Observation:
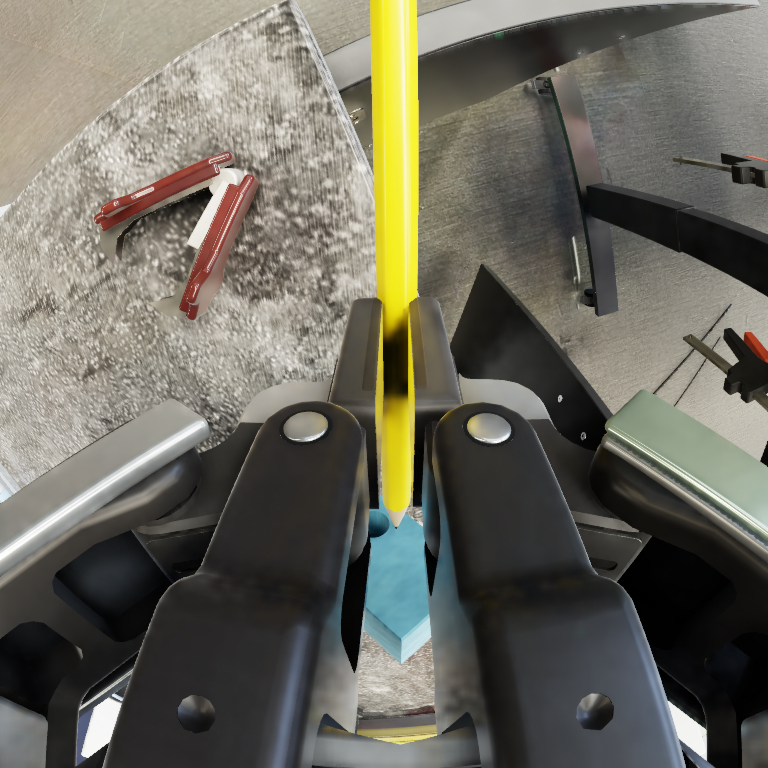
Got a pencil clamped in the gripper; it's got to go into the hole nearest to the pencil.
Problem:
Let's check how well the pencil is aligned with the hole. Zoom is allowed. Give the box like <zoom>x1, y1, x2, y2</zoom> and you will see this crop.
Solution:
<zoom>290, 420, 440, 570</zoom>
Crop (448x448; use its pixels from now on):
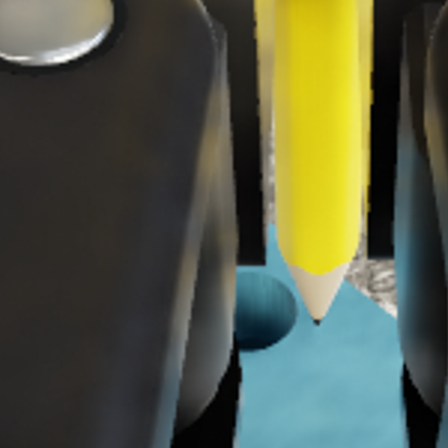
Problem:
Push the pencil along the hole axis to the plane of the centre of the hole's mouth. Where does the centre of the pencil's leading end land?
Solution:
x=317, y=327
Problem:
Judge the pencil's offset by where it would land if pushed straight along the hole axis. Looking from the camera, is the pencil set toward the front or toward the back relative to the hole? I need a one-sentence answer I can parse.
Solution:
It is set toward the front.
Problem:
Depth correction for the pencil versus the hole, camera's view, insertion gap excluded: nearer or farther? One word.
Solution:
farther
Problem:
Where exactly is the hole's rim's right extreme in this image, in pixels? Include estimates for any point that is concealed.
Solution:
x=297, y=308
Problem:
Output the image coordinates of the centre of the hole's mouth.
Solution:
x=245, y=310
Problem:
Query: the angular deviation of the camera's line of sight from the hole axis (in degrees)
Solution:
38 degrees
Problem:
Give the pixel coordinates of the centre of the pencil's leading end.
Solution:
x=317, y=325
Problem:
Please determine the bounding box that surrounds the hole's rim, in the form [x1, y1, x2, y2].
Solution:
[194, 271, 297, 352]
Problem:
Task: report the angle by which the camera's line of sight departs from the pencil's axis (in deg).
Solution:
36 degrees
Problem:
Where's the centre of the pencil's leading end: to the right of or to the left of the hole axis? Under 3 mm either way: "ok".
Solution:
right
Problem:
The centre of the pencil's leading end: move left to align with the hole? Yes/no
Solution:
yes
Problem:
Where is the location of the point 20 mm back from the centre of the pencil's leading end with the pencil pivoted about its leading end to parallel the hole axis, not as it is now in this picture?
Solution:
x=316, y=198
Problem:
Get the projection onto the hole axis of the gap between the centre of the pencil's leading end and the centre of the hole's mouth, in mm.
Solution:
0.5 mm
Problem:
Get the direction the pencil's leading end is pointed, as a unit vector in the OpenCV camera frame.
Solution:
[0.02, 0.83, 0.55]
